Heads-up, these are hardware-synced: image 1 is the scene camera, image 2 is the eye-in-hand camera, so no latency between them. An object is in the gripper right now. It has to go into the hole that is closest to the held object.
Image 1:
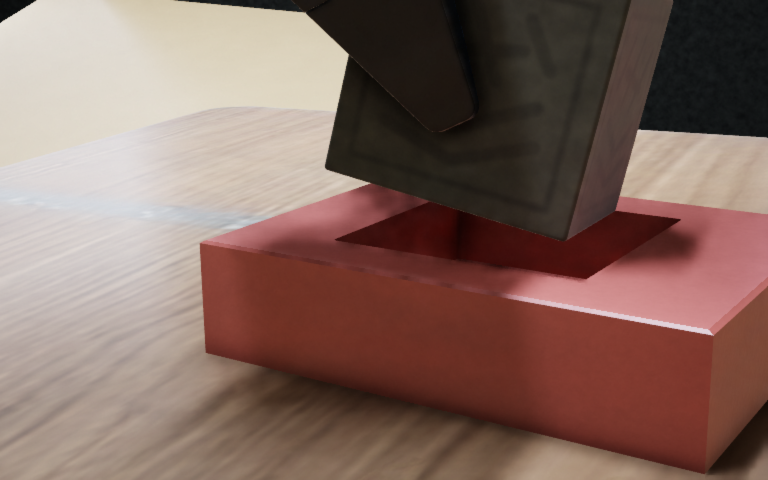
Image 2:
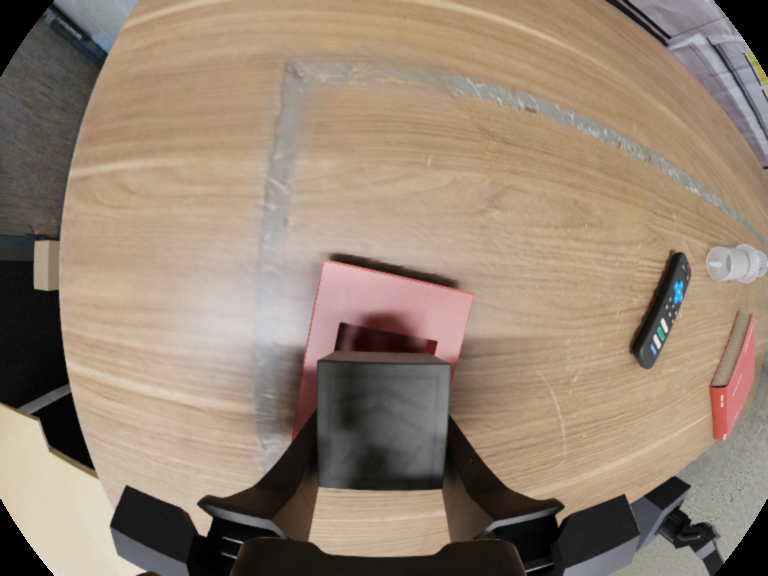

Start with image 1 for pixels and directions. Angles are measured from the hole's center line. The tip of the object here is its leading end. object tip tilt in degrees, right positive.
-13
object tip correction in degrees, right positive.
13
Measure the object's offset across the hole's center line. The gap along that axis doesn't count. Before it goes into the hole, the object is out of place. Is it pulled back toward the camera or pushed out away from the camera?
Pushed out
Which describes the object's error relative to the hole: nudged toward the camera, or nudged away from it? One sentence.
It's nudged away from the camera.
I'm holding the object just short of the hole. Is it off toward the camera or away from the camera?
It's off away from the camera.
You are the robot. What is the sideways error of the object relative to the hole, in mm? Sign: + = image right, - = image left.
-8.1 mm
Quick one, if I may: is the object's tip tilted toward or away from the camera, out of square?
Toward
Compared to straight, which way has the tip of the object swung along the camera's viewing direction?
Toward the camera
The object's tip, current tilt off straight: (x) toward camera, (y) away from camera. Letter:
x
